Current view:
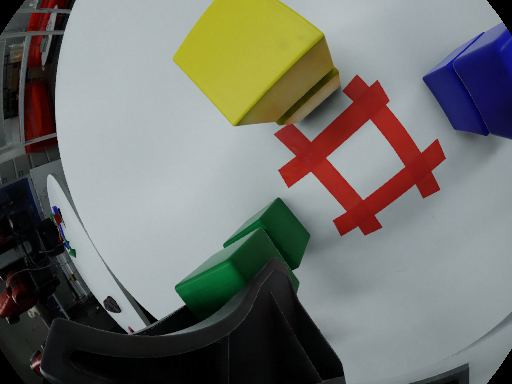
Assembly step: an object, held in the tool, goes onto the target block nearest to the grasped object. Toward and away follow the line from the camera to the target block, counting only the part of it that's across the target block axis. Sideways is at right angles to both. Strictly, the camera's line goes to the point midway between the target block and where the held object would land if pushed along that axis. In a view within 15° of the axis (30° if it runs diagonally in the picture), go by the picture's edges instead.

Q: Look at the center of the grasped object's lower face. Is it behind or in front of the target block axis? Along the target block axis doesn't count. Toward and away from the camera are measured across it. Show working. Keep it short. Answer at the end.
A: Leading end at [254, 269], target block at [257, 257]
Gap along the axis ≈ 17.5 mm
Pushed straight on, it lands at [263, 255]
Its miss has a component of 4.9 px toward the viewer
Scale that way ≈ 0.89 px/mm
Offset = 4.9 / 0.89 = 5.5 mm
Answer: In front
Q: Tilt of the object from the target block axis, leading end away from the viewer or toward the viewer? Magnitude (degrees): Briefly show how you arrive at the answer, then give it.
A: If it were straight, the object would be seen about 48° from end-on
It's seen about 37° from end-on
Its back end leans 48 - 37 = 11° toward the viewer, so its leading end points away from the viewer
Answer: Away, 11°
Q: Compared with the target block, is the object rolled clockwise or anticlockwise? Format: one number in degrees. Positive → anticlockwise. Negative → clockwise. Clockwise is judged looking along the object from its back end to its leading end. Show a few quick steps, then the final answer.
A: Across its leading end, its midline runs from [235, 241] to [273, 293]
Matched to the target block, that would run from [233, 242] to [274, 293]
So it's rolled about 4° clockwise
Answer: -4
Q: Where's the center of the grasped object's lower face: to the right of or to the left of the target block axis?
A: Right
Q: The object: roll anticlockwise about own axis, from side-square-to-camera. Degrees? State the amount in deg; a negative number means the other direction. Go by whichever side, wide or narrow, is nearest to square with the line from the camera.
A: -24
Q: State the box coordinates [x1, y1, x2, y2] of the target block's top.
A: [221, 220, 299, 285]
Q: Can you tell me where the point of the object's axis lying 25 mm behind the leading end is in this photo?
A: [240, 287]
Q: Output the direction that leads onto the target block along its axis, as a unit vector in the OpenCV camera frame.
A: [0.41, -0.34, 0.85]
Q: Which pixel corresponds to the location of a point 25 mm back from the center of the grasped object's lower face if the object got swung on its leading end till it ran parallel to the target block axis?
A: [238, 292]
